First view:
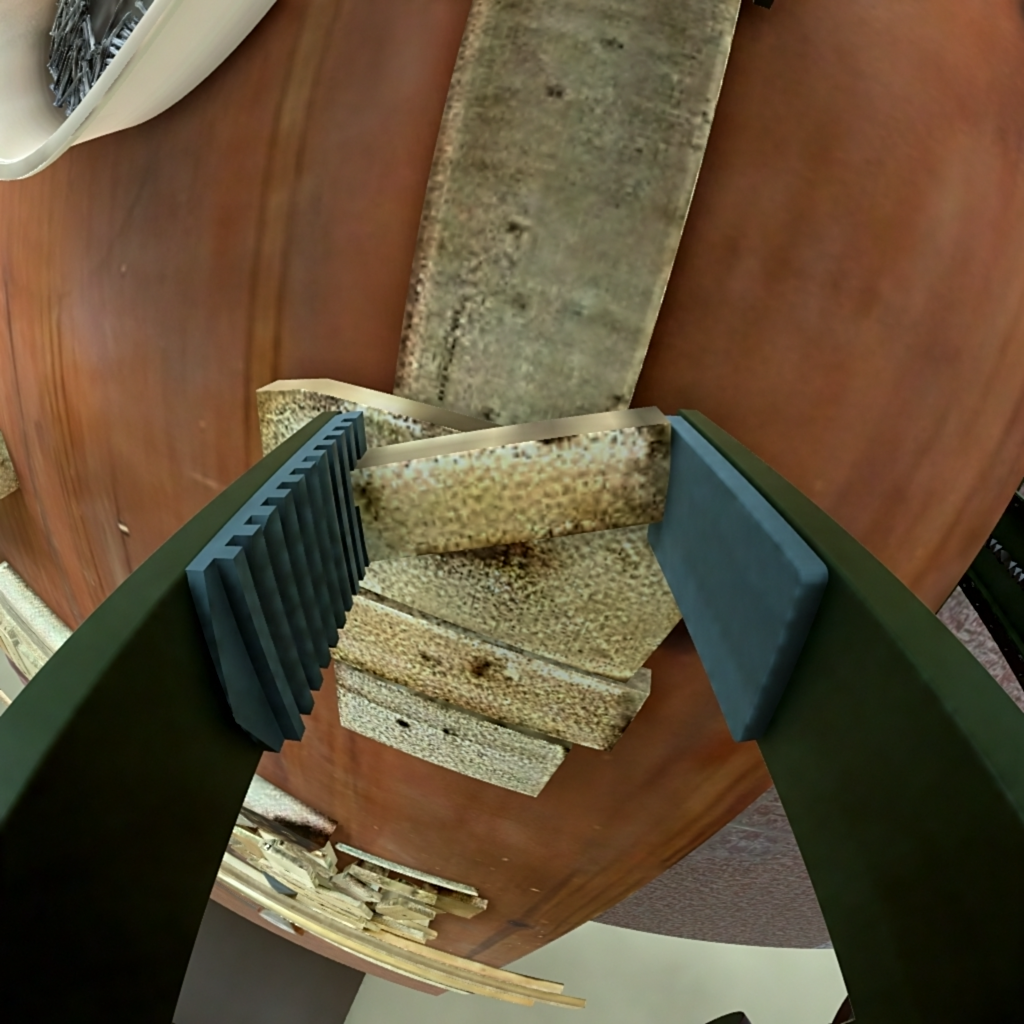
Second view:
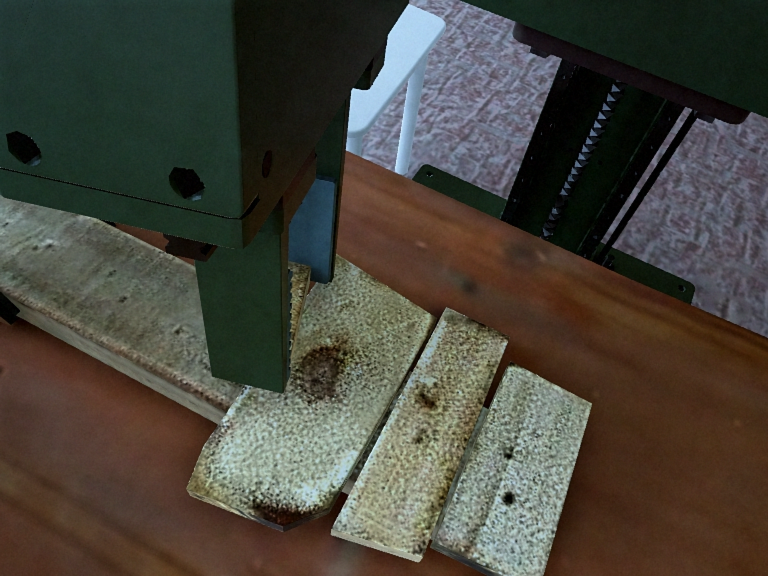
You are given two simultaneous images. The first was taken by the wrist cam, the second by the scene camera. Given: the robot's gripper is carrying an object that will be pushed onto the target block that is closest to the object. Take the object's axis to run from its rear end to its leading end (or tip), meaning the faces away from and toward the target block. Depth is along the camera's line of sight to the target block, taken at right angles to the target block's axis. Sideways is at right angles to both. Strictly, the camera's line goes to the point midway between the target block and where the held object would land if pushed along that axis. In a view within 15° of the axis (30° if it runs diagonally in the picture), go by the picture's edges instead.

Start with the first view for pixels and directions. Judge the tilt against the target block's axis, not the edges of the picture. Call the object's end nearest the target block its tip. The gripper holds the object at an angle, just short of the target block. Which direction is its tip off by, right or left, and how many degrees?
Left, 13 degrees
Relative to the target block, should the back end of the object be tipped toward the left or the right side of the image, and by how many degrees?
Toward the left side, 13 degrees
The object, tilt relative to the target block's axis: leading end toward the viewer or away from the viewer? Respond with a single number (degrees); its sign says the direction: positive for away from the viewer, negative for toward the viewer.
+8
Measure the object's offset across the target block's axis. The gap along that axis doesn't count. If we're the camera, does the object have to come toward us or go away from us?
away from us
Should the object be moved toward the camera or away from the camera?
away from the camera
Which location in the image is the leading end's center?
[509, 472]
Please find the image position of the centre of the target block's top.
[459, 538]
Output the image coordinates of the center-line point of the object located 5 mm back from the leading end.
[510, 485]
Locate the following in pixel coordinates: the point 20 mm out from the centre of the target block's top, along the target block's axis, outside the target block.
[423, 595]
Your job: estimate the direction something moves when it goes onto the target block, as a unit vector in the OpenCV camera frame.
[0.25, -0.47, 0.85]
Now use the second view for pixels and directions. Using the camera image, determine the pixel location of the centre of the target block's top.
[322, 381]
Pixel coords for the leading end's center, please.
[277, 321]
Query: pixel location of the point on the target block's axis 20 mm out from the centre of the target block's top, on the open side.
[322, 355]
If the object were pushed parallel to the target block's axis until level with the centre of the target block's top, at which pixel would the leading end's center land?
[278, 336]
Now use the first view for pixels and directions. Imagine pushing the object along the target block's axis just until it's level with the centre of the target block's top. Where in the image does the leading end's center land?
[524, 449]
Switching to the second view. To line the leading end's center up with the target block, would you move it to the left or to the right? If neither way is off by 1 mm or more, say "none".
right
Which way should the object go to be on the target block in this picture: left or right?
right
